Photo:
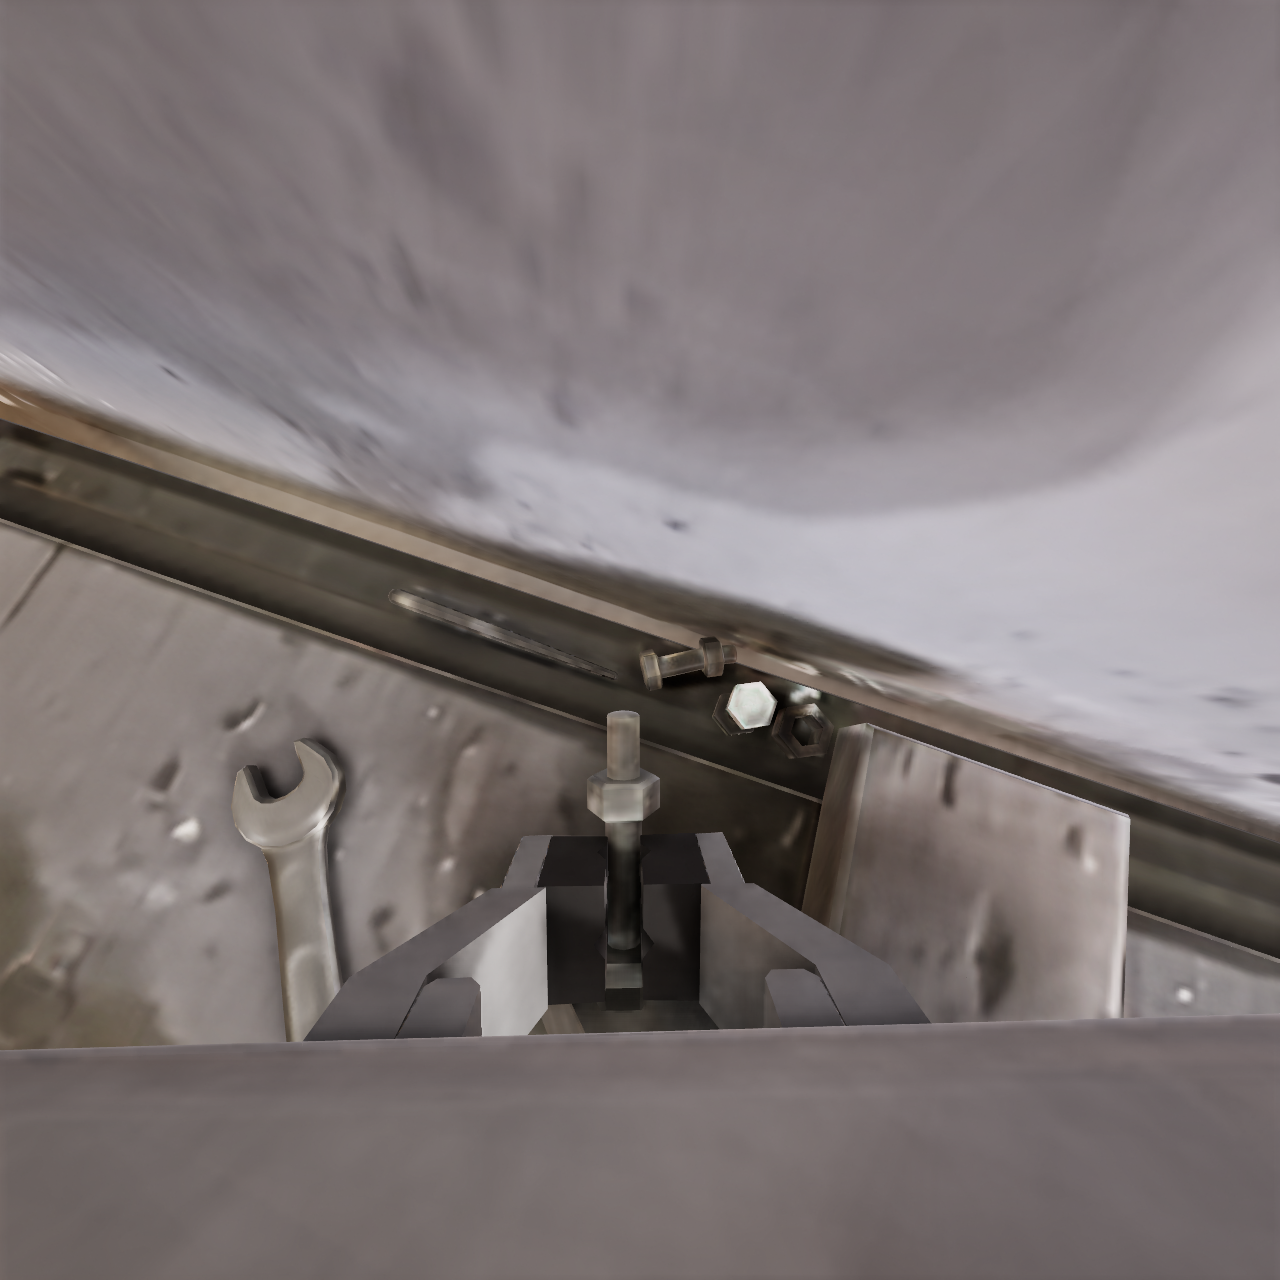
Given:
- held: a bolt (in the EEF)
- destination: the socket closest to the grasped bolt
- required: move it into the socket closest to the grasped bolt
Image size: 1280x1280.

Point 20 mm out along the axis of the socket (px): x=621, y=880
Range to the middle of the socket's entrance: 10.2 cm
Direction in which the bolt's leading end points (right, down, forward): [0.00, 1.00, 0.03]
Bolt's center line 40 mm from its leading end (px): x=623, y=739
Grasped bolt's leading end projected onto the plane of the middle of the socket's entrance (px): x=623, y=979

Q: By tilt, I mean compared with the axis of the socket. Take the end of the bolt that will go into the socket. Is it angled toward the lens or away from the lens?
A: Toward the lens

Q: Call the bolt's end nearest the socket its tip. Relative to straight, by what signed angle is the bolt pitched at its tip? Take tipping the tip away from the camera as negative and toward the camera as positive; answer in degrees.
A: +11°
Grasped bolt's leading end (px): x=623, y=967
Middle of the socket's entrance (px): x=622, y=978
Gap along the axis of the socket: 2.6 mm

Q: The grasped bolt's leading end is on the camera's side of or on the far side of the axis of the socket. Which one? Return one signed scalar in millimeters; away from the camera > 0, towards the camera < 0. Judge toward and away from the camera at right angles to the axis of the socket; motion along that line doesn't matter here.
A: -0.2

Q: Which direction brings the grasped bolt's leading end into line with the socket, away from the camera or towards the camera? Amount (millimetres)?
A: Away, 0.2 mm
